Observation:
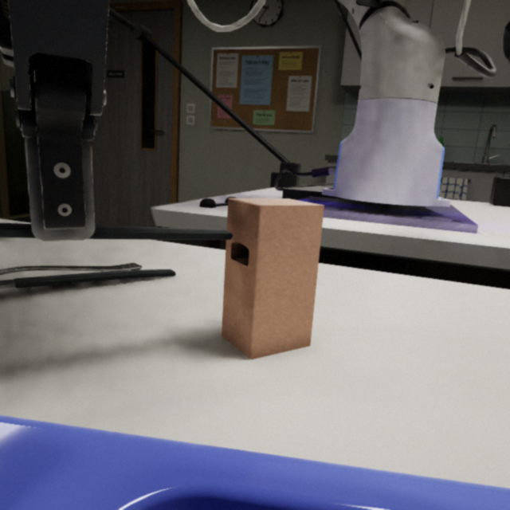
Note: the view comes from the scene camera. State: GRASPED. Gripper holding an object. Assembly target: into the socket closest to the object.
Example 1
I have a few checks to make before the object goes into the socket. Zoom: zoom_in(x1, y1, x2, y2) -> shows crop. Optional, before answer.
zoom_in(160, 180, 280, 300)
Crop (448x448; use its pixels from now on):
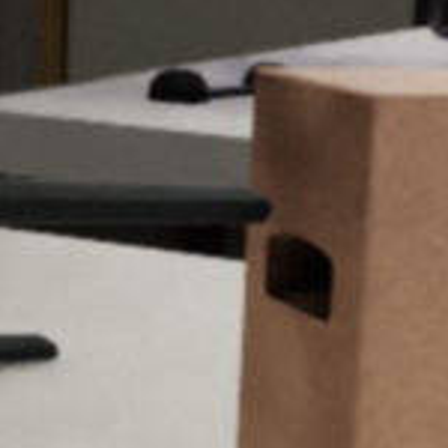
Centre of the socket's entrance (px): (298, 273)
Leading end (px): (260, 202)
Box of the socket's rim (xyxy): [265, 233, 332, 322]
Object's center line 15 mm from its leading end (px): (152, 200)
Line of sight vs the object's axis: 65°
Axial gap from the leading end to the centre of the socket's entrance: 4.3 mm
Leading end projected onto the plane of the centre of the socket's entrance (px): (288, 201)
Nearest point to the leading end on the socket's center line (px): (269, 275)
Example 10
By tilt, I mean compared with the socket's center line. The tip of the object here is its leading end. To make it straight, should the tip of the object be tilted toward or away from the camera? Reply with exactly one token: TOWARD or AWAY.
AWAY
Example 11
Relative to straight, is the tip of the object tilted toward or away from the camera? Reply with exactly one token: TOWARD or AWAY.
TOWARD
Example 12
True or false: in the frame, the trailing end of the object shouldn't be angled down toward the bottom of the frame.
False
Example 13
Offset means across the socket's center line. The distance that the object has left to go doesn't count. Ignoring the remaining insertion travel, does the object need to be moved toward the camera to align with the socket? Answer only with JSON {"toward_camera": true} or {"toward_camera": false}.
{"toward_camera": true}
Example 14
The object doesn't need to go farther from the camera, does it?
No, it doesn't.
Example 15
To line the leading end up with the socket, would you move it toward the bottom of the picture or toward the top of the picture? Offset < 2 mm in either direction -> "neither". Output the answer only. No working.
Down
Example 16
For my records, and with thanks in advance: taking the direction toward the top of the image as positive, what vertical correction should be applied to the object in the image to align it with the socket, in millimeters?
-9.5 mm
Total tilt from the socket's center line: 5°
